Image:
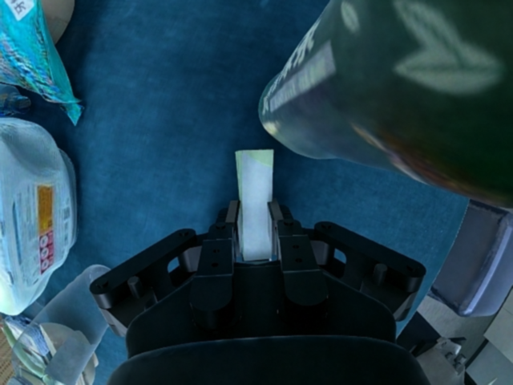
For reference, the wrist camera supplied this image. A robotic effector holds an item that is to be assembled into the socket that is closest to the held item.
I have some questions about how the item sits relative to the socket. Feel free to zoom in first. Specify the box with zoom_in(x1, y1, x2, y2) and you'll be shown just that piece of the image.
zoom_in(190, 160, 330, 300)
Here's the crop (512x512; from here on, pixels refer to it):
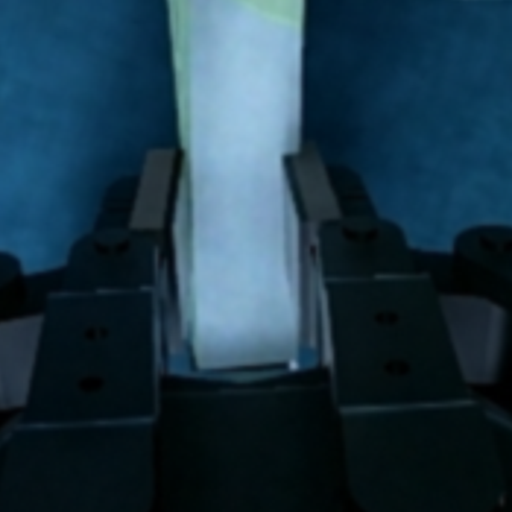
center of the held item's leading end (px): x=244, y=356
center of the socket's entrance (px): x=241, y=356
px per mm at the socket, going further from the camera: 2.3
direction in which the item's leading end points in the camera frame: [0.01, 0.98, 0.20]
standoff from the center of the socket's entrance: 4 mm
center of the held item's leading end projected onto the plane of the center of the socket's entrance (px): x=244, y=374
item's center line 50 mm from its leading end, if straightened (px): x=243, y=105
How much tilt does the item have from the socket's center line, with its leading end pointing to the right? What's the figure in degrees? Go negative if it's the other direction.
1
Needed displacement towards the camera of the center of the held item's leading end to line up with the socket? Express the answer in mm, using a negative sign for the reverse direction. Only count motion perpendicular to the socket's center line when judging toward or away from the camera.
-7
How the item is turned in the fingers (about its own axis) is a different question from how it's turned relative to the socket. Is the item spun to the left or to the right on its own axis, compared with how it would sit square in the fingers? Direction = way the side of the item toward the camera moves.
right
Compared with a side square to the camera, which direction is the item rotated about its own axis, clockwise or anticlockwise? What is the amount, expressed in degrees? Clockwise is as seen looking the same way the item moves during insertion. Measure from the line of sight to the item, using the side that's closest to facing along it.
anticlockwise, 8°
